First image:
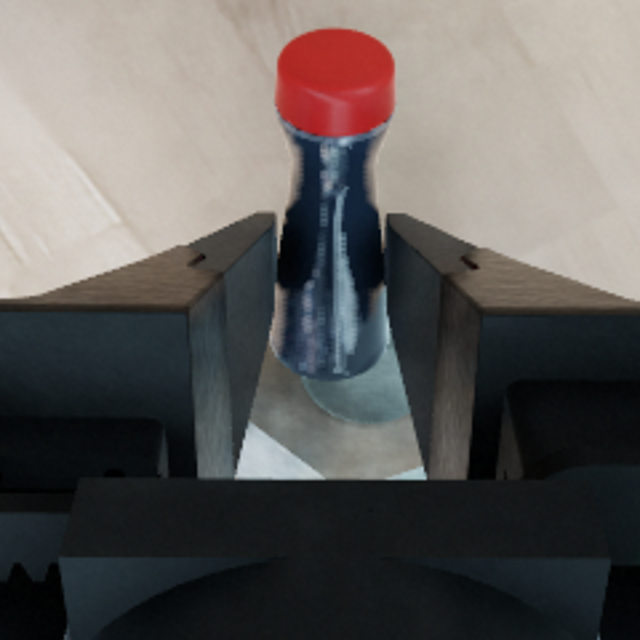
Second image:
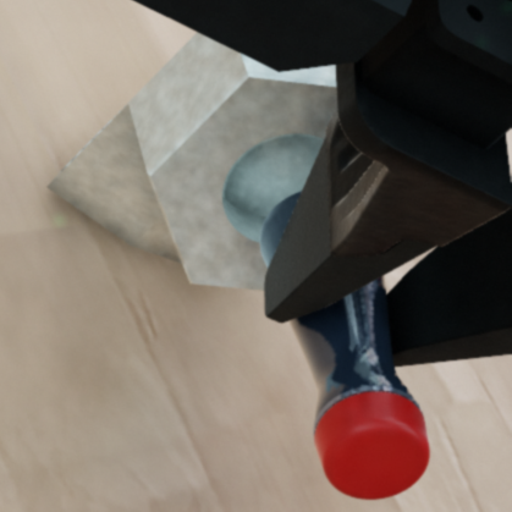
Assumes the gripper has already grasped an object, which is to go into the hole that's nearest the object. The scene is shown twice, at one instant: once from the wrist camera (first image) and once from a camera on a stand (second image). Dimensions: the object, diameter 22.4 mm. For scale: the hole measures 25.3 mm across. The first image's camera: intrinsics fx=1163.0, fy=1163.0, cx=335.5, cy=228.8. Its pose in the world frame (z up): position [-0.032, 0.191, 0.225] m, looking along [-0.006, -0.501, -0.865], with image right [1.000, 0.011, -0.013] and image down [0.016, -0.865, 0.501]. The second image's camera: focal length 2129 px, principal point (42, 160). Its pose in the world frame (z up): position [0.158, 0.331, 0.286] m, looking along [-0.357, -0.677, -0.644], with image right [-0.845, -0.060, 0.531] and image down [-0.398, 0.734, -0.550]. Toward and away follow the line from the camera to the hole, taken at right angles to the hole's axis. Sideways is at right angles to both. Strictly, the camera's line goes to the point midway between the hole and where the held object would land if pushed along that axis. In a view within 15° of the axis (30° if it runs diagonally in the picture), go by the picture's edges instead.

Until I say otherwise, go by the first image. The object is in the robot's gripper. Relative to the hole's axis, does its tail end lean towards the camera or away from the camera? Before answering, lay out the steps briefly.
Leading end at (329, 336)
50 mm back along its center line: (334, 125)
If it were straight, that would be at (329, 141)
The difference has a component of 16.4 px away from the camera
At about 4.41 px/mm, that's 16.4 / 4.41 = 3.7 mm
Its tail end leans asin(3.7 / 50) = 4° that way, so its leading end points towards the camera
Answer: Away

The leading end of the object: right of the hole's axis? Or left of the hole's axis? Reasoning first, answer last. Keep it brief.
Leading end at (329, 336), hole at (367, 366)
Gap along the axis ≈ 5.8 mm
Pushed straight in, it lands at (328, 354)
Its miss has a component of 38.9 px left
Scale that way ≈ 5.28 px/mm
Offset = 38.9 / 5.28 = 7.4 mm
Answer: Left
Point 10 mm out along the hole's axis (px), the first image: (369, 334)
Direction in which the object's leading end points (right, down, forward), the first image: [-0.02, 0.72, 0.69]
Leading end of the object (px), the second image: (317, 232)
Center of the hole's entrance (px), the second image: (288, 190)
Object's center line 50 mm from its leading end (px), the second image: (364, 411)
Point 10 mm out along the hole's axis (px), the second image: (298, 219)
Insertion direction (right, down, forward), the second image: [-0.10, -0.53, 0.84]
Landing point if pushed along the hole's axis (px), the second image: (311, 215)

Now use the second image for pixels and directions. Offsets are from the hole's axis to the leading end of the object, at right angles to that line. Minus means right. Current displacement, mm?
-2.4 mm

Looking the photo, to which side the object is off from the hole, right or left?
Right
